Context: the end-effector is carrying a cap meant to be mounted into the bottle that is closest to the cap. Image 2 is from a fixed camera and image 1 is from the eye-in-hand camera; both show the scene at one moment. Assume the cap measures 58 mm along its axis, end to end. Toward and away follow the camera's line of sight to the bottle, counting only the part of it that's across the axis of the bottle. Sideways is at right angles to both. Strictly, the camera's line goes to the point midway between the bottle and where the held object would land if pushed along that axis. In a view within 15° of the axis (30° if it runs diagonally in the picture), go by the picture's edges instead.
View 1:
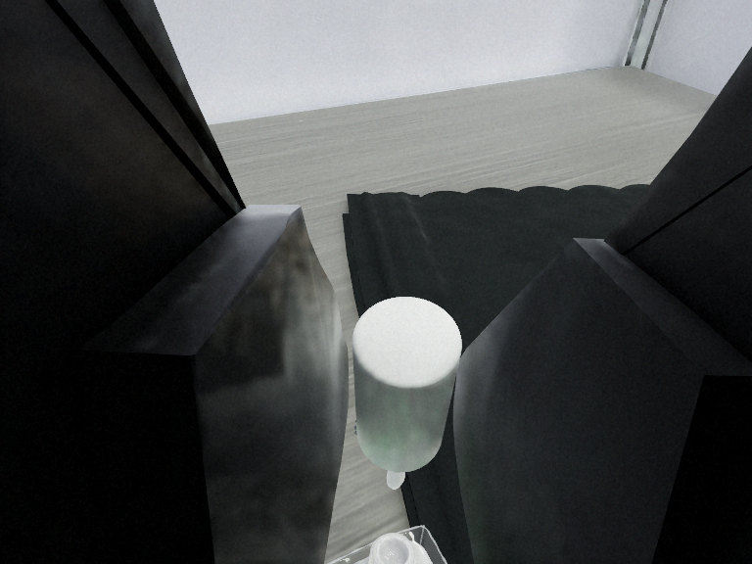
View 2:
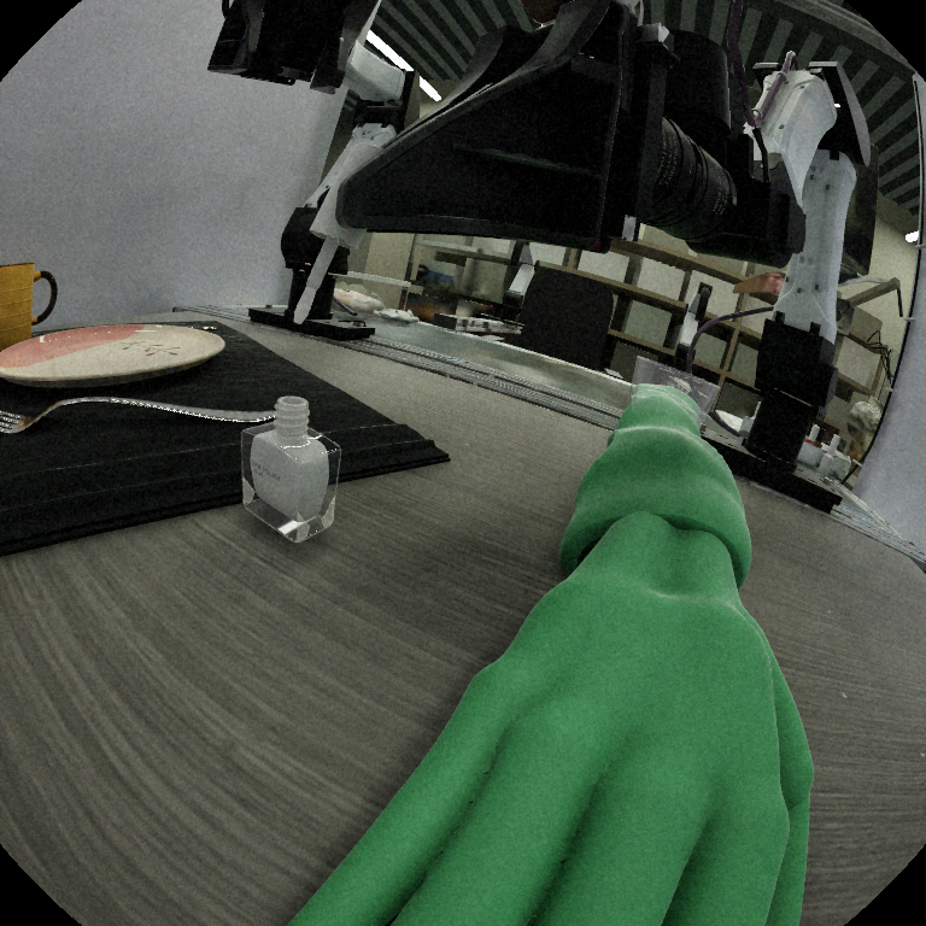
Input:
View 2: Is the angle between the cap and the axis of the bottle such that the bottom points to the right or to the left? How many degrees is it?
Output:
14° left
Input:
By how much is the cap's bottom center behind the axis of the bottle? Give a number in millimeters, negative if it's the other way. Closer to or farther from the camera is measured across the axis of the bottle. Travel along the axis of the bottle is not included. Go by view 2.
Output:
-2.0
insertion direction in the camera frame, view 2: [-0.22, 0.90, 0.38]
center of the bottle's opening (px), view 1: (393, 551)
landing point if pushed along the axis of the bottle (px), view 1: (387, 543)
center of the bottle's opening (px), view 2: (292, 400)
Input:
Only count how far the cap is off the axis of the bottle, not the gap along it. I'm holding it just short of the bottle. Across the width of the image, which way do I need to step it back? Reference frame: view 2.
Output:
To the right.
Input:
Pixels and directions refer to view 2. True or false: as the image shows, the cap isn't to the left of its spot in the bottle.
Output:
False
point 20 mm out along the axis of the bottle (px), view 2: (299, 339)
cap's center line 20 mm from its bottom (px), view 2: (323, 261)
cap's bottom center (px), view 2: (297, 323)
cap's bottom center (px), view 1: (395, 484)
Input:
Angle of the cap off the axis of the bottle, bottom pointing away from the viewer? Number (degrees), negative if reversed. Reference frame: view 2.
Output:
-1
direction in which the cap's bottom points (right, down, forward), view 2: [-0.42, 0.87, 0.25]
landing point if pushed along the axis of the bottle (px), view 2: (288, 402)
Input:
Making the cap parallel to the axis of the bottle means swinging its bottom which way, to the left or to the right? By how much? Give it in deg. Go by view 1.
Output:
1° left
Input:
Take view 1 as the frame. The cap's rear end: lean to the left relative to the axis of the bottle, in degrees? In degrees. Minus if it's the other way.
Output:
1
